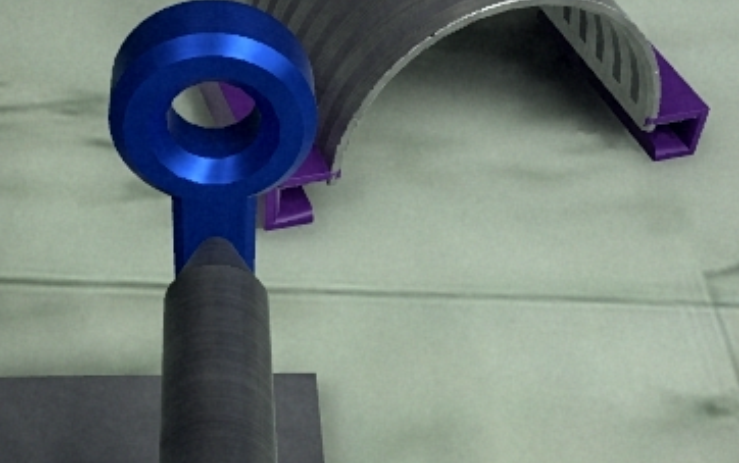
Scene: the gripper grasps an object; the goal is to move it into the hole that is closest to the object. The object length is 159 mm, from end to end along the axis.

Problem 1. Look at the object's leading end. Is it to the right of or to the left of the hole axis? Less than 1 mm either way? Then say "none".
none

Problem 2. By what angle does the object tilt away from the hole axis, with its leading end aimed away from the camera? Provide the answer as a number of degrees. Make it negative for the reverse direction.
+0.3

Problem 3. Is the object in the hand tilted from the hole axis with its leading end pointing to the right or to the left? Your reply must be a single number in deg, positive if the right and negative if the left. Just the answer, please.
+0.4
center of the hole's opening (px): (214, 132)
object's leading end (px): (216, 248)
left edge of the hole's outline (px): (151, 132)
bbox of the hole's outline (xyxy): [152, 81, 275, 180]
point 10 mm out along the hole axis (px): (215, 180)
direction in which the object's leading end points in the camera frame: [-0.07, -0.73, 0.68]
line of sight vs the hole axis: 36.9°
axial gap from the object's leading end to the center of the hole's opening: 23.7 mm
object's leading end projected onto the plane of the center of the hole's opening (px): (213, 128)
